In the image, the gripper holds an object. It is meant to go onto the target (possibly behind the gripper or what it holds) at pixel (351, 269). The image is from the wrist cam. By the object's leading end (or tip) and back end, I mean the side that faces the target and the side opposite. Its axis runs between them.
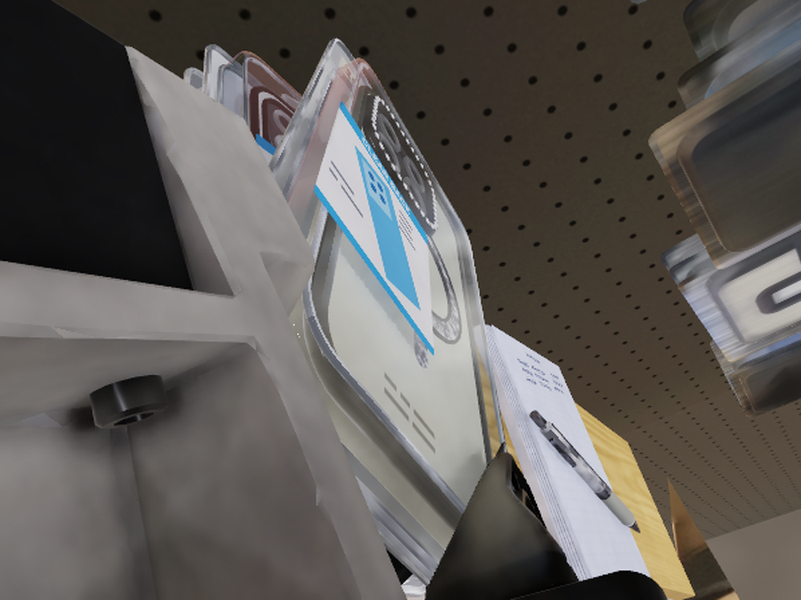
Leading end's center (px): (390, 249)
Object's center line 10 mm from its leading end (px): (416, 236)
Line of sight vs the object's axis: 74°
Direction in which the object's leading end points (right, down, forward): [-0.87, 0.41, 0.27]
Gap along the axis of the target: 16.0 mm
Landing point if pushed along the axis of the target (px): (353, 272)
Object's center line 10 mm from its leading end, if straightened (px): (414, 233)
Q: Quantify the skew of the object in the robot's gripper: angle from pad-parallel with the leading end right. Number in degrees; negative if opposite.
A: -90
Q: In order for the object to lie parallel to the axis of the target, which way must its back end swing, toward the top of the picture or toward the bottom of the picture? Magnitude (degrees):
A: 7° up
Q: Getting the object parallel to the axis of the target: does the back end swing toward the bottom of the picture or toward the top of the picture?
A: Up
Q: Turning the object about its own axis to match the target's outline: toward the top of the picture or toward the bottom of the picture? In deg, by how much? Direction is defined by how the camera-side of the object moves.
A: 19° down
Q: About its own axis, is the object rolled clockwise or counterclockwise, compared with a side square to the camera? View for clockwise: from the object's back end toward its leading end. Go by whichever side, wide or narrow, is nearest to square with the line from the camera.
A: Counterclockwise
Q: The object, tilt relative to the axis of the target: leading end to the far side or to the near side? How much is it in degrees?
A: 5° to the near side
